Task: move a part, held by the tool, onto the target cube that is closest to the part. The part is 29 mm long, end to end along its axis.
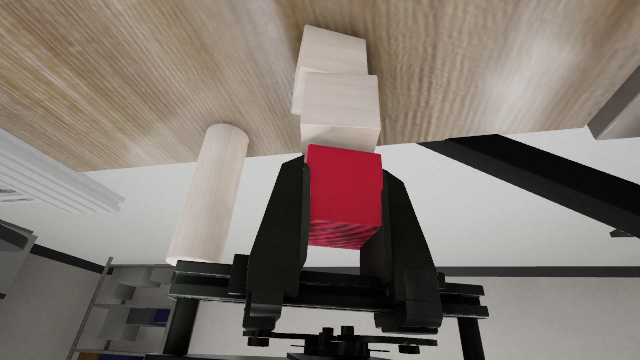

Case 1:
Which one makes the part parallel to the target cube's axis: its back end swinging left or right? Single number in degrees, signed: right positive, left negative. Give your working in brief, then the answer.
Leading end at (337, 168)
20 mm back along its center line: (336, 212)
If it were straight, that would be at (336, 212)
The difference has a component of 0.6 px right
At about 2.62 px/mm, that's 0.6 / 2.62 = 0.2 mm
Its back end leans asin(0.2 / 20) = 1° that way, so its leading end points left
Answer: -1

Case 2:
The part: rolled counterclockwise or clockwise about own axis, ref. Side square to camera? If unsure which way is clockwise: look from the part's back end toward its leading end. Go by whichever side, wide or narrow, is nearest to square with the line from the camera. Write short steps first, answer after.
Across its leading end, its midline runs from (303, 163) to (369, 172)
Square to the camera, that would run from (303, 167) to (371, 168)
So it's rolled about 13° clockwise
Answer: Clockwise

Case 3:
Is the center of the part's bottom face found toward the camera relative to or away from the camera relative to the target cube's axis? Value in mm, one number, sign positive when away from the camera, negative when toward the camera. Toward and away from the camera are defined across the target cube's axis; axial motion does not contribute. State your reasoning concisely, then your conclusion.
Leading end at (337, 168), target cube at (337, 151)
Gap along the axis ≈ 4.5 mm
Pushed straight on, it lands at (337, 159)
Its miss has a component of 8.3 px away from the camera
Scale that way ≈ 1.41 px/mm
Offset = 8.3 / 1.41 = 5.9 mm
Answer: 5.9

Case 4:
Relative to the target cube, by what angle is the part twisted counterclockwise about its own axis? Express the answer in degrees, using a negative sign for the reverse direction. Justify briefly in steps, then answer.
Across its leading end, its midline runs from (303, 163) to (369, 172)
Matched to the target cube, that would run from (303, 166) to (371, 169)
So it's rolled about 10° clockwise
Answer: -10
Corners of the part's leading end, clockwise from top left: (308, 143), (382, 153), (359, 188), (299, 180)
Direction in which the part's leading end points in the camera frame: [0.04, -0.87, 0.49]
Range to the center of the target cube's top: 12.0 cm
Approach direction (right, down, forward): [0.05, -0.86, 0.51]
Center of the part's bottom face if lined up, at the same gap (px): (337, 160)
